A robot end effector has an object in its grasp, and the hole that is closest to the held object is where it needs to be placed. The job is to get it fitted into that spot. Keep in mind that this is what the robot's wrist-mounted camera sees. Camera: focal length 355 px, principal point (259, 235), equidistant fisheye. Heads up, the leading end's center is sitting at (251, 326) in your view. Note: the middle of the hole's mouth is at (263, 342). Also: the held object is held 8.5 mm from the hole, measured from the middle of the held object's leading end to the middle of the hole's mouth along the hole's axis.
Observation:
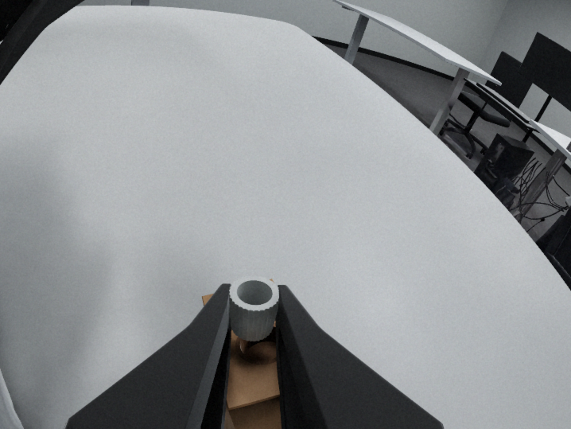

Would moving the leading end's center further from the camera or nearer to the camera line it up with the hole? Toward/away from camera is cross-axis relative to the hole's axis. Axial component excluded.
nearer
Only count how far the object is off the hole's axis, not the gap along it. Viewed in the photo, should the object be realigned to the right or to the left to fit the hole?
Right
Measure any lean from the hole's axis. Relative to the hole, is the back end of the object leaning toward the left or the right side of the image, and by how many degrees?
Toward the right side, 9.8 degrees
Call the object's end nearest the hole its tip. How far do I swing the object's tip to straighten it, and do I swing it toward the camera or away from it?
2.5°, toward the camera
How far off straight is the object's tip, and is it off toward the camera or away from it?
2.5°, away from the camera
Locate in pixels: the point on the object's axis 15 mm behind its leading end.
(254, 294)
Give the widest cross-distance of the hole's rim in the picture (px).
47 px
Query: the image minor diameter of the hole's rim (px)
35 px
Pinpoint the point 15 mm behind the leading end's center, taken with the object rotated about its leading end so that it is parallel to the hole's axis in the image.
(245, 294)
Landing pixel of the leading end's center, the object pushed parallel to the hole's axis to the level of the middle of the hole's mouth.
(254, 342)
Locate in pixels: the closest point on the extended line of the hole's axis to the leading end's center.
(260, 326)
